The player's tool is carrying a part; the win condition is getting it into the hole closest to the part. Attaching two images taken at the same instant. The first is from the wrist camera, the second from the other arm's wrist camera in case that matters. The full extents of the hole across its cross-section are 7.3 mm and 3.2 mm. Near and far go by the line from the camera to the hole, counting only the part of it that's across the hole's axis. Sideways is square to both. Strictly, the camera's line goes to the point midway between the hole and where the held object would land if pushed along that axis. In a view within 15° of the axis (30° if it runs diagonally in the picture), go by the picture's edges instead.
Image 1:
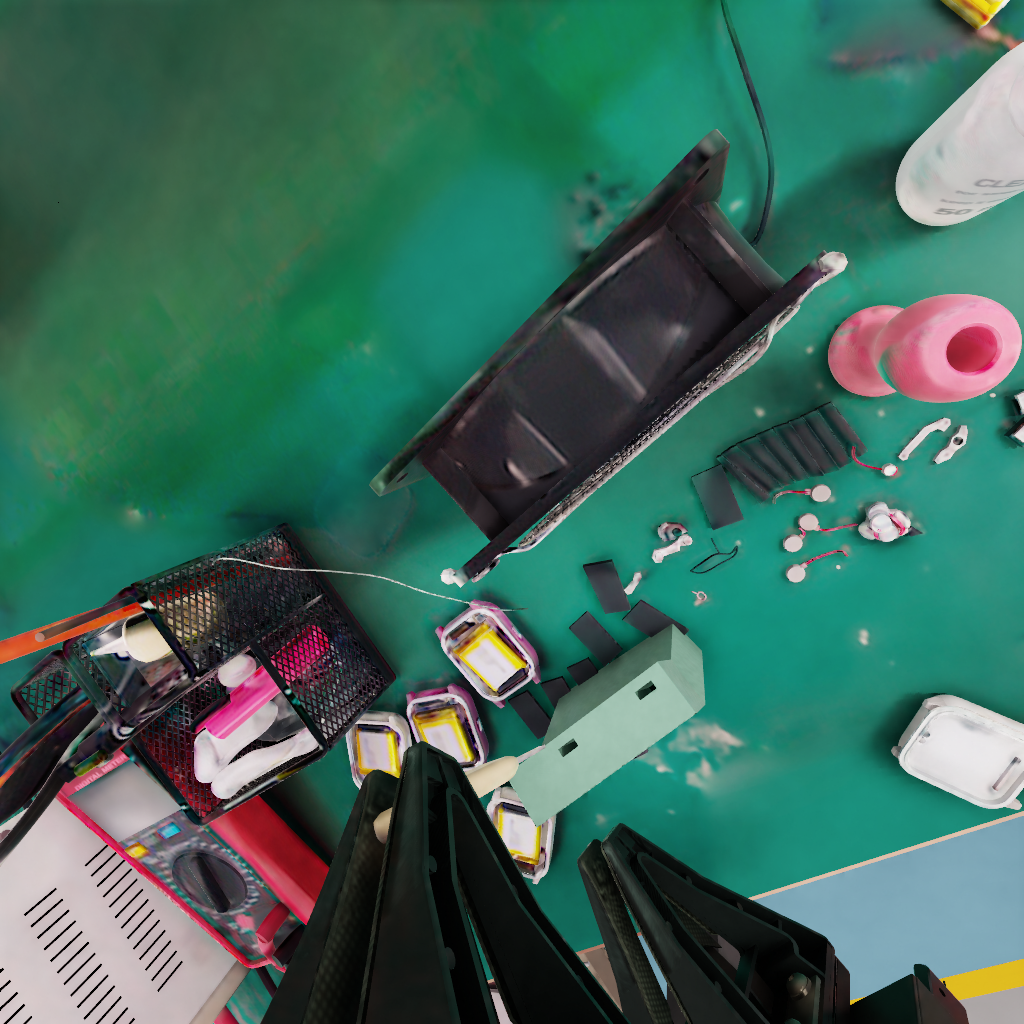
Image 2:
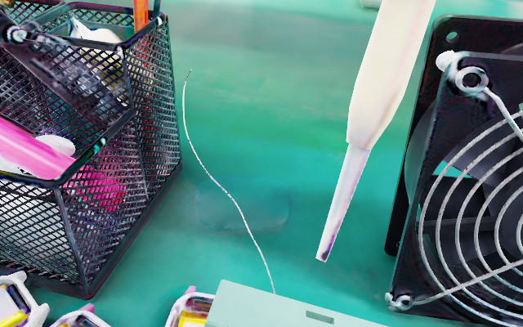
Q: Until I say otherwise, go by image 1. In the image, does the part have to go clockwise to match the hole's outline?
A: No.
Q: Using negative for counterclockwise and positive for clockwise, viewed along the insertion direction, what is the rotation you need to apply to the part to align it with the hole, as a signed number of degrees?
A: -16°
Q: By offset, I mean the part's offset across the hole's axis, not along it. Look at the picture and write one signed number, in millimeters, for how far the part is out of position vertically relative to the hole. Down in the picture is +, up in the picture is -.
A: -3.9 mm
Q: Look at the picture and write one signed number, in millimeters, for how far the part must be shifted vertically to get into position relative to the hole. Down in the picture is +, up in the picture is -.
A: +3.9 mm
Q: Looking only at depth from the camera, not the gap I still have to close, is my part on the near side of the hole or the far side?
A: It's on the far side.
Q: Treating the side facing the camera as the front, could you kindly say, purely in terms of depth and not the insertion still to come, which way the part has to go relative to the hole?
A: Toward the front
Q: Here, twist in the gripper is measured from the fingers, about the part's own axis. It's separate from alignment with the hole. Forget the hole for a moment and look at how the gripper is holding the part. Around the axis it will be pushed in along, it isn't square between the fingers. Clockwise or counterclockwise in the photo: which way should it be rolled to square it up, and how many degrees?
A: counterclockwise, 13 degrees
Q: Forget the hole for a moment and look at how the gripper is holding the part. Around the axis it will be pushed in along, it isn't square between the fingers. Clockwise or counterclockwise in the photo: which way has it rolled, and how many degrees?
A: clockwise, 13 degrees
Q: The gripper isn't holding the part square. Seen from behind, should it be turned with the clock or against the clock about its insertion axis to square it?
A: It should be turned against the clock.
